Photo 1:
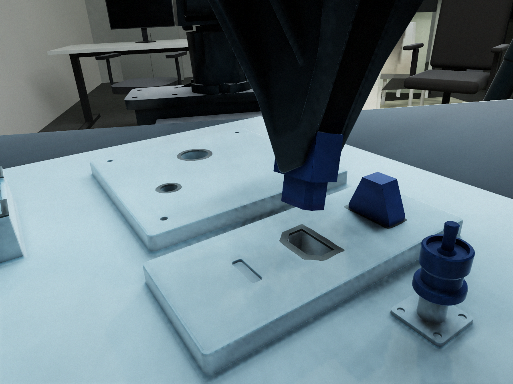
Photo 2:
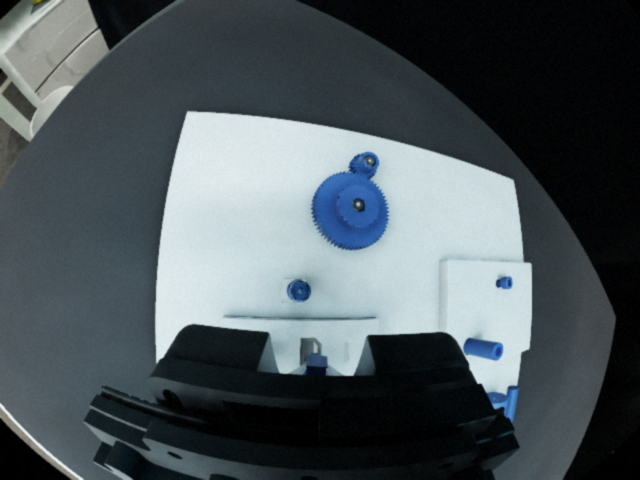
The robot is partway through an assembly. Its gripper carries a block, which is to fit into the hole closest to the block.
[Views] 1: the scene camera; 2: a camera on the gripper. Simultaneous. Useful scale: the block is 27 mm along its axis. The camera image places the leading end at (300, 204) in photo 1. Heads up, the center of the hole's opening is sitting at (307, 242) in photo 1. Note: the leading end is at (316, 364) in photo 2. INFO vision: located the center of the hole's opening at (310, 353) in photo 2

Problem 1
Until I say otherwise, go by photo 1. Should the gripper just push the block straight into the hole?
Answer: Not yet. Swing the block's back end 7 degrees to the left and 15 degrees nearer to the camera, pivoting on its leading end. Shift the block 2.8 mm to the right and 2.4 mm nearer to the camera. Then guide it straight in.
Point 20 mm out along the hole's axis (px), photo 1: (308, 194)
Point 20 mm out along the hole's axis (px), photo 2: (318, 361)
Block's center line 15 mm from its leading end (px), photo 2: (316, 373)
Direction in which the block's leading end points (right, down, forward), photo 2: [0.00, 0.05, 1.00]
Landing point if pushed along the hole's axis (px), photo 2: (311, 358)
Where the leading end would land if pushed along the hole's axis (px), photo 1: (299, 239)
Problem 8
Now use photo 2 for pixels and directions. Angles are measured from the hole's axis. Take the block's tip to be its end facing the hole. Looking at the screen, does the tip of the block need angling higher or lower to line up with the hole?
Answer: Lower
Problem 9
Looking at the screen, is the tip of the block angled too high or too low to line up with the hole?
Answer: Too high
